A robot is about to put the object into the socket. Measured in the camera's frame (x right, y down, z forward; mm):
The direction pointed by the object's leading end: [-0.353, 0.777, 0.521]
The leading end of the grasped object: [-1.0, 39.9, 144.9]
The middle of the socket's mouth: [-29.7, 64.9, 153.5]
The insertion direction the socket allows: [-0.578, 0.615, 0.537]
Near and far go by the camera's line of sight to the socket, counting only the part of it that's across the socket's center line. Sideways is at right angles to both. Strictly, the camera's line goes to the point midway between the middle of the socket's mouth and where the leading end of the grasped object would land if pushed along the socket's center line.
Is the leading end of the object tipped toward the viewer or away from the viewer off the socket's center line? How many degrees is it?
Away, 4°
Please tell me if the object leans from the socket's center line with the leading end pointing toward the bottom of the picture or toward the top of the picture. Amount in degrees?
Down, 15°
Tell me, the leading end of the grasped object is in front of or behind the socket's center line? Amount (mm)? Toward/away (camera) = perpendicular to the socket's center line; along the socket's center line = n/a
Behind, 14 mm
